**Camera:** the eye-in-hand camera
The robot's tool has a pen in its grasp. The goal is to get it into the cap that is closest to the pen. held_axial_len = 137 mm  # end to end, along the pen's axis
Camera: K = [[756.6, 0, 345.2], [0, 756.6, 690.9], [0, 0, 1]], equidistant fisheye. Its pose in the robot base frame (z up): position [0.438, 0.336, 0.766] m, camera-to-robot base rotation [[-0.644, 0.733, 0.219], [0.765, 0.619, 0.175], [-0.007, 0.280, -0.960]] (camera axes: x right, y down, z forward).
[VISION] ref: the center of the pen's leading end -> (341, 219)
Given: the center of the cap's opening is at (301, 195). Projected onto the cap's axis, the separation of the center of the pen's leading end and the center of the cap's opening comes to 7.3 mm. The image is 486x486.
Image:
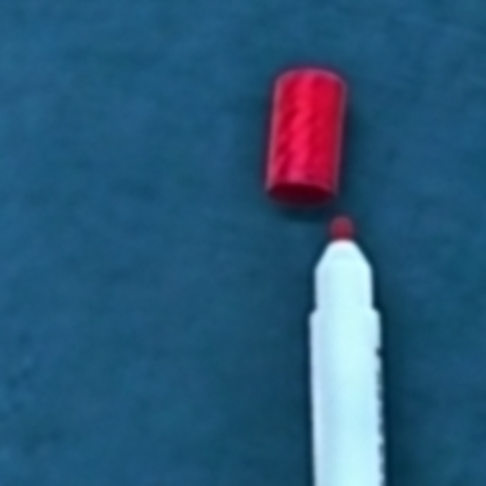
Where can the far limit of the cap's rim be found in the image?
(301, 205)
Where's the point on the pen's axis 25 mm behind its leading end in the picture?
(344, 320)
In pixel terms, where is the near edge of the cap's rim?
(301, 185)
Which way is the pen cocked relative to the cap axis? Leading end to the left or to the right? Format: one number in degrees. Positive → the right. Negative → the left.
-5
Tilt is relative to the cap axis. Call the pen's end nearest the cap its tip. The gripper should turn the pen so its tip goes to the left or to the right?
So the tip goes to the right.
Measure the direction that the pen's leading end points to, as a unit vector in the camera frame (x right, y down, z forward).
[-0.03, -0.99, -0.13]
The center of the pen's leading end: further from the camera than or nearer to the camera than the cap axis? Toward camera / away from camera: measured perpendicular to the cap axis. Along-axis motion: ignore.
Nearer
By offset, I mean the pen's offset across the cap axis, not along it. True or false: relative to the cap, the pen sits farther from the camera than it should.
False
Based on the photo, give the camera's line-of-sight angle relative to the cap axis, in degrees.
69
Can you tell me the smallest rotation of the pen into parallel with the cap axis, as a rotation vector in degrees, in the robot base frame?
[-5, 7, -5]
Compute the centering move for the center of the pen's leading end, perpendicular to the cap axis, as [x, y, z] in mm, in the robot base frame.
[5.7, -7.8, -4.8]
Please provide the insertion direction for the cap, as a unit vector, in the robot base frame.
[-0.81, -0.59, 0.00]
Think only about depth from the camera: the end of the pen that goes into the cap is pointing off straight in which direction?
Away from the camera
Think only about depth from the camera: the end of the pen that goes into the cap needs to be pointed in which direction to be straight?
Toward the camera
